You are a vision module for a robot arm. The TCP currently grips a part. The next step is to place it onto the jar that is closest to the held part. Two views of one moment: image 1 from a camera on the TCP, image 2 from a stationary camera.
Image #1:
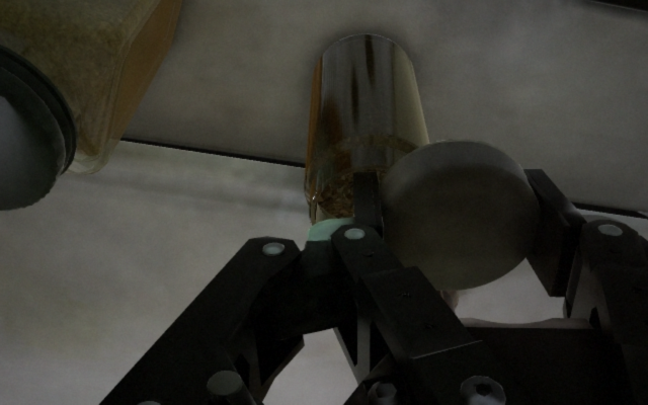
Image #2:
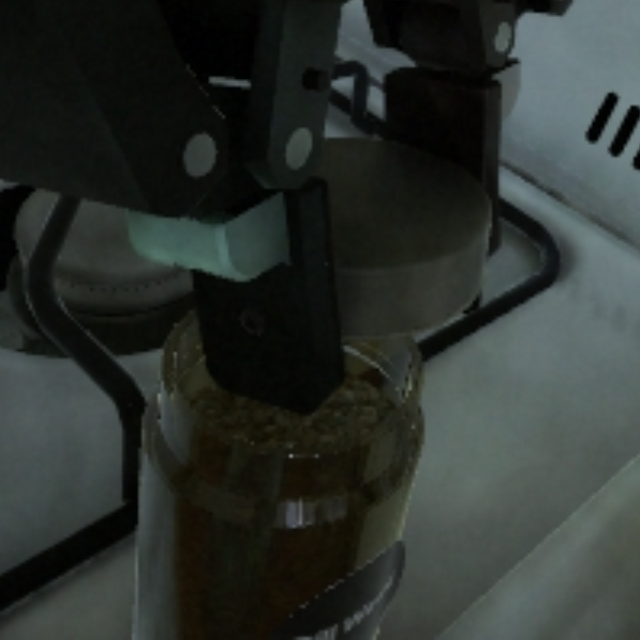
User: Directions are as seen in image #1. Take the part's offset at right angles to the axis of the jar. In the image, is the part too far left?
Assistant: No
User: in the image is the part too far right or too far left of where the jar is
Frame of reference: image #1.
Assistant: too far right
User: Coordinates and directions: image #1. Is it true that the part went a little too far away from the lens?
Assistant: No
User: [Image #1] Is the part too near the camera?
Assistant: Yes
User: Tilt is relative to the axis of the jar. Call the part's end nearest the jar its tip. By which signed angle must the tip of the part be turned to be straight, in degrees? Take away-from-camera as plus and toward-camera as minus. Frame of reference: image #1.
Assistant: -6°
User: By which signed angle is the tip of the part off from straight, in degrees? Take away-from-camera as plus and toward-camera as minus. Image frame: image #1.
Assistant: +6°
